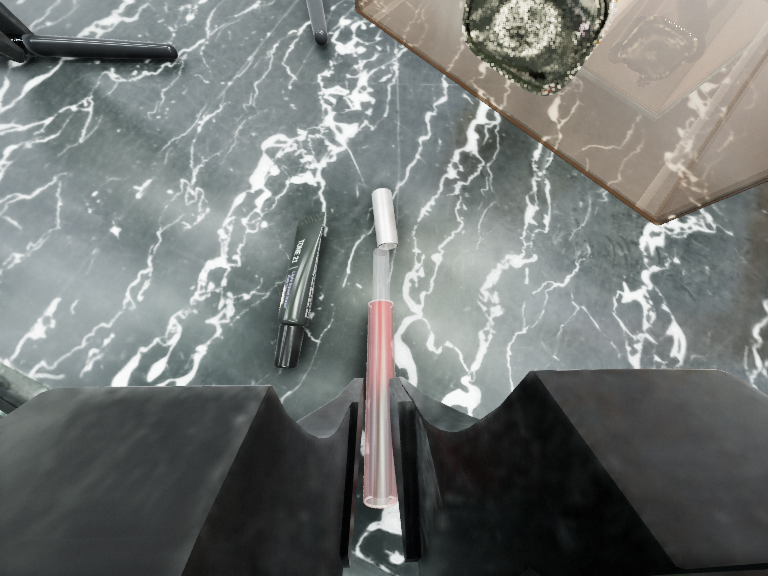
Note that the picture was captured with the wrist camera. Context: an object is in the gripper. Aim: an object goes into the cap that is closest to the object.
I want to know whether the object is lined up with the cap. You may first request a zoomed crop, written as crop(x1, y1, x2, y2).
crop(340, 220, 440, 320)
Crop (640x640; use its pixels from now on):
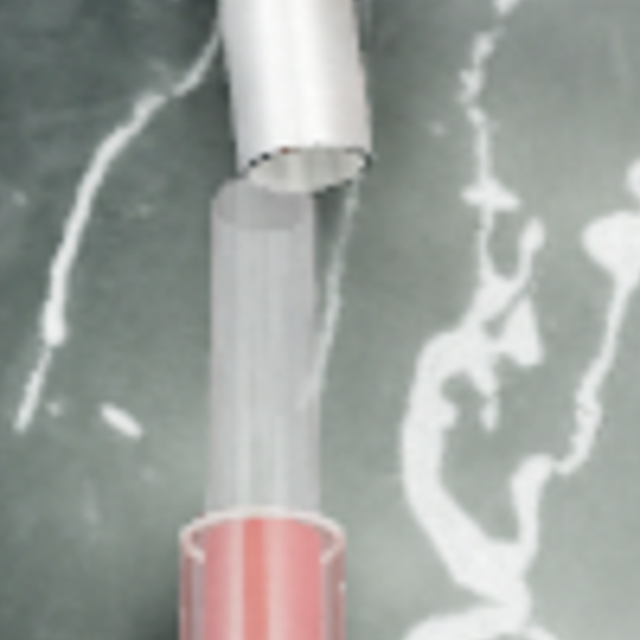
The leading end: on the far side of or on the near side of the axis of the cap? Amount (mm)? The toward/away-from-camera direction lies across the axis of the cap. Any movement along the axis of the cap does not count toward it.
Near side, 1.9 mm
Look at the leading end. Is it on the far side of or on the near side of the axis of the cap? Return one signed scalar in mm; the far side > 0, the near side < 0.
-1.9
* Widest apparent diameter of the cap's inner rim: 114 px
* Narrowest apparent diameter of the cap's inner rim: 42 px
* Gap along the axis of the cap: 4.0 mm
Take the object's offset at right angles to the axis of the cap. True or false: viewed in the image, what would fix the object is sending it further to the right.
True
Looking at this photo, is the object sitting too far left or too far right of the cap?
It's sitting too far left.
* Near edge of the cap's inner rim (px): (305, 148)
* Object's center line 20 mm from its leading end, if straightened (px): (284, 392)
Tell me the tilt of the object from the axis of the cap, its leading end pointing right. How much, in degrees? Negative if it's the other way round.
5
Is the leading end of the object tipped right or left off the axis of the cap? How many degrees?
Right, 5 degrees
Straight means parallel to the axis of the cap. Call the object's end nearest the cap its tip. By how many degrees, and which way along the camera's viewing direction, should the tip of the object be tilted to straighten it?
14° toward the camera
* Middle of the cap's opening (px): (306, 169)
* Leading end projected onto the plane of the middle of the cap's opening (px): (259, 168)
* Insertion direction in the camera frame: [-0.11, -0.97, 0.21]
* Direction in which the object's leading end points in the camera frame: [0.00, -0.90, 0.43]
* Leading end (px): (263, 204)
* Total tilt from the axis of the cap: 15 degrees
